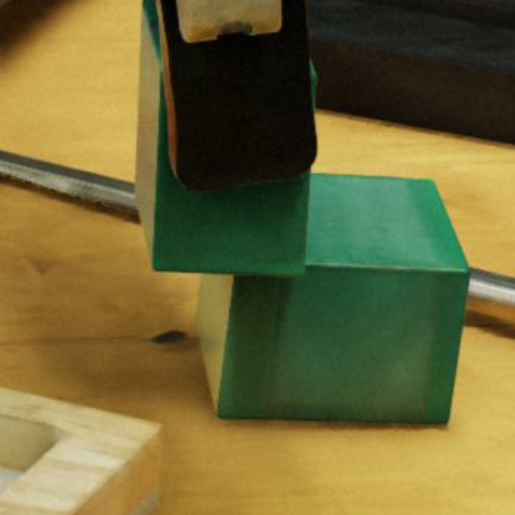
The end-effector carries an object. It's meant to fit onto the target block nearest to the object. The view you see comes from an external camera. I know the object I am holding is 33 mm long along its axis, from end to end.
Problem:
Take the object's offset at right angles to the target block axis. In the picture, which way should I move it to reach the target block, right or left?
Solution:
right

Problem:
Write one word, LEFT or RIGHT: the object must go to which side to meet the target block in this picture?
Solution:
RIGHT

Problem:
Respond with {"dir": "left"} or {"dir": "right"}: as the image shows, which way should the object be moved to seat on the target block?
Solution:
{"dir": "right"}

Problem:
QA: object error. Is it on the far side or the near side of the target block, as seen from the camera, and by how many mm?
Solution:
Near side, 15 mm
